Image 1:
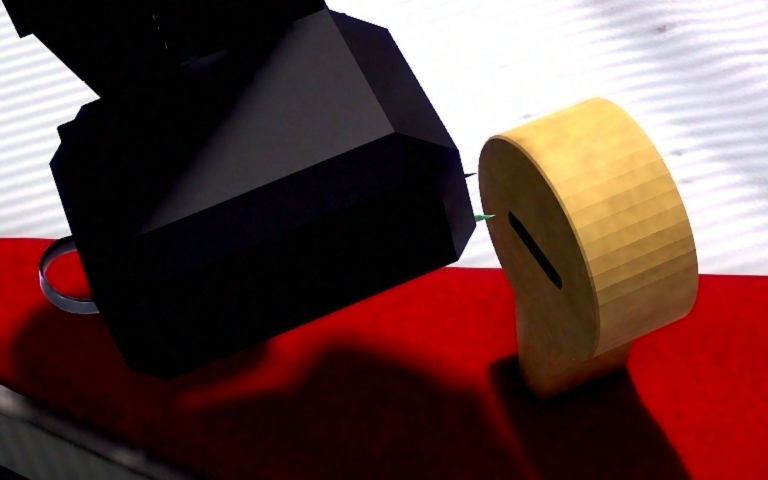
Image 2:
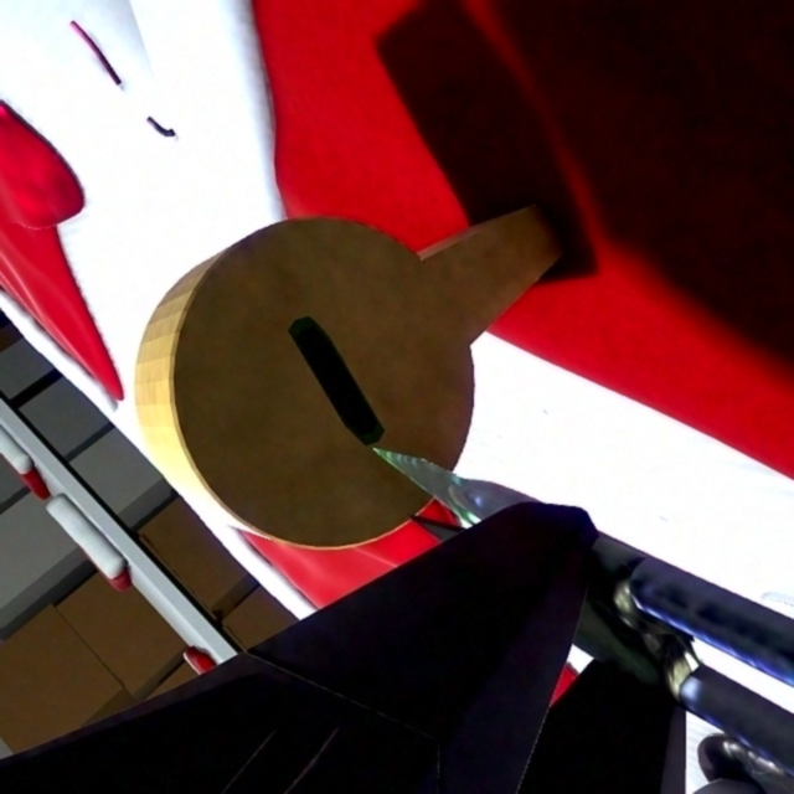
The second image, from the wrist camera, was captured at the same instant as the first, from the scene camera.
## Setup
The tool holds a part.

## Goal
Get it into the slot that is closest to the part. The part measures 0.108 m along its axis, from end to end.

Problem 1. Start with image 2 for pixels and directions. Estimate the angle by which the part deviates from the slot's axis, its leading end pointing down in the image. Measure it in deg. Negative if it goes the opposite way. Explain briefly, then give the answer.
Leading end at (388,480)
50 mm back along its center line: (564,578)
If it were straight, that would be at (583,506)
The difference has a component of 72.4 px down in the image
At about 8.33 px/mm, that's 72.4 / 8.33 = 8.7 mm
Its back end leans asin(8.7 / 50) = 10° that way, so its leading end points up in the image
=> -10
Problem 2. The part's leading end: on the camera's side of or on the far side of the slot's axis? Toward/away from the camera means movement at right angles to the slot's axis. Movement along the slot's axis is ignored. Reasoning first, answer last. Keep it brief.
Image 2: leading end at (388,480), slot at (337,382)
Image 1: leading end at (488,193), slot at (534,249)
Let g be the gap along the axis, d the offset away from image 2's camera, and s the offset downward in image 2
s ≈ 16.6 mm
In image 2 it looks 7.2 mm out along the axis: 0.42 g + 0.9 d - 0.12 s = 7.2
In image 1 it looks 4.9 mm out along the axis: 0.94 g + 0.33 d - 0.01 s = 4.9
Solving: g = 2.2 mm, d = 9.2 mm
=> Far side
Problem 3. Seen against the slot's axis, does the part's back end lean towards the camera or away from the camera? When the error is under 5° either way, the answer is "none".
none
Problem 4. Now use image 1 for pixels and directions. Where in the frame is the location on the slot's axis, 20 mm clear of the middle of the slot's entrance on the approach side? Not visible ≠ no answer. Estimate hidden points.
(459,281)
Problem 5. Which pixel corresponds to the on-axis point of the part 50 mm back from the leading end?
(289,233)
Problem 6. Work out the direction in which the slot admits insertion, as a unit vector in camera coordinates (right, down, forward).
[0.90, -0.36, 0.26]
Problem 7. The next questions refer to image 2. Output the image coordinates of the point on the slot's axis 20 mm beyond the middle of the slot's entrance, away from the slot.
(393,377)
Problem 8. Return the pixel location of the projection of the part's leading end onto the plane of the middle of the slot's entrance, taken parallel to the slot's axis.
(383,479)
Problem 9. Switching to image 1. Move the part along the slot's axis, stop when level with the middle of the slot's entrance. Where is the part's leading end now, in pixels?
(495,190)
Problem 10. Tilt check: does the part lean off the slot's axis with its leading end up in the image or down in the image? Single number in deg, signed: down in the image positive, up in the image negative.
10
